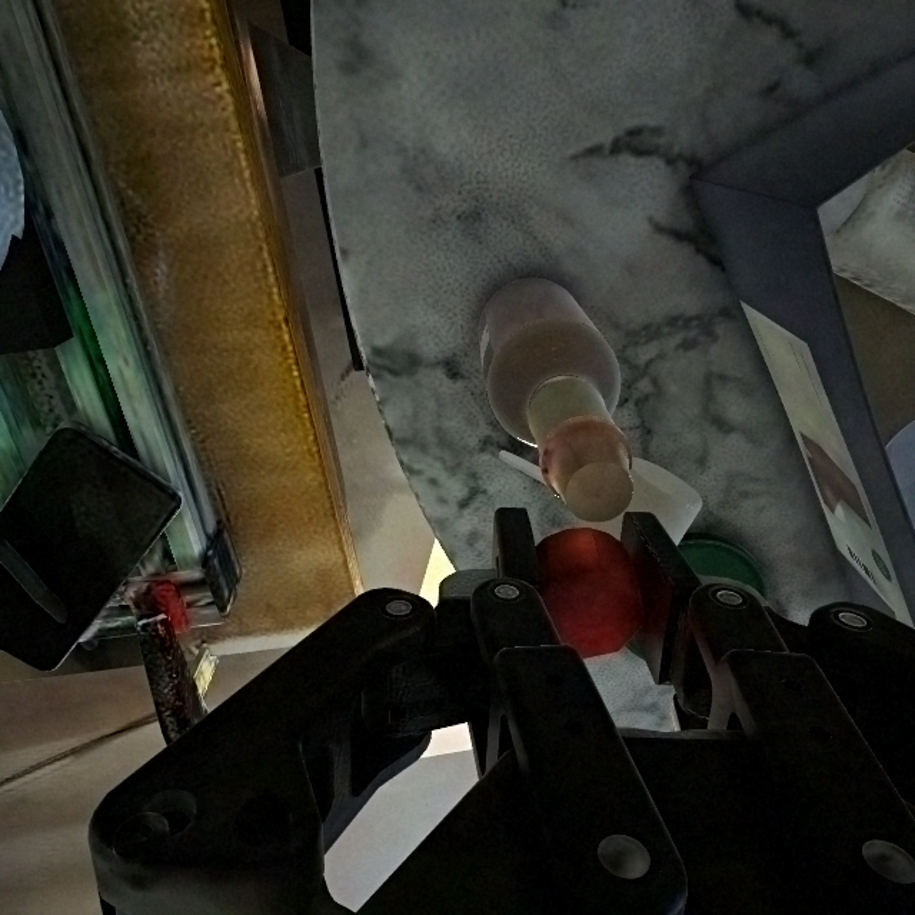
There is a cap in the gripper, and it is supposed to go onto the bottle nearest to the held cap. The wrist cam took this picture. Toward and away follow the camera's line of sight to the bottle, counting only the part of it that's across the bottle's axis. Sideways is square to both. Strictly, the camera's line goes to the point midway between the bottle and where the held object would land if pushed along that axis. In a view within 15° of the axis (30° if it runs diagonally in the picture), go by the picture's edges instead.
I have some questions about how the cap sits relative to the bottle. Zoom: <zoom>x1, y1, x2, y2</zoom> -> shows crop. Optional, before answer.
<zoom>400, 360, 690, 650</zoom>
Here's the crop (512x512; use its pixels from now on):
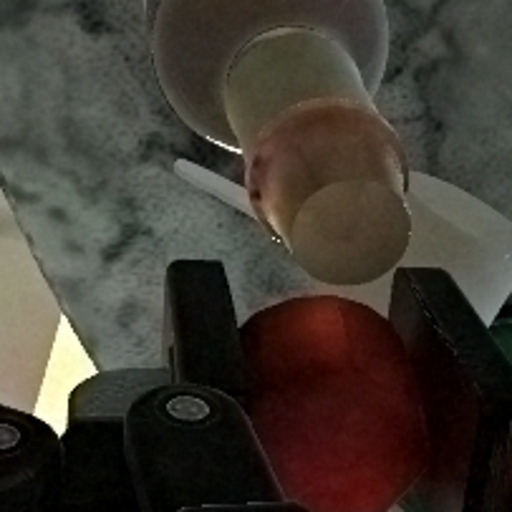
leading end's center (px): (311, 373)
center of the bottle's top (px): (351, 234)
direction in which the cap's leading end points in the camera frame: [0.00, -0.51, 0.86]
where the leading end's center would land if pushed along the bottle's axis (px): (275, 253)
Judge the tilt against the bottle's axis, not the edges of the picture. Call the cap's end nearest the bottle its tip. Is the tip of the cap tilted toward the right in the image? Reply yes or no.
yes
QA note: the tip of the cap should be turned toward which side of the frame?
Left
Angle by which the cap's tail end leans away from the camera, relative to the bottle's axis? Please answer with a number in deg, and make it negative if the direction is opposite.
+6
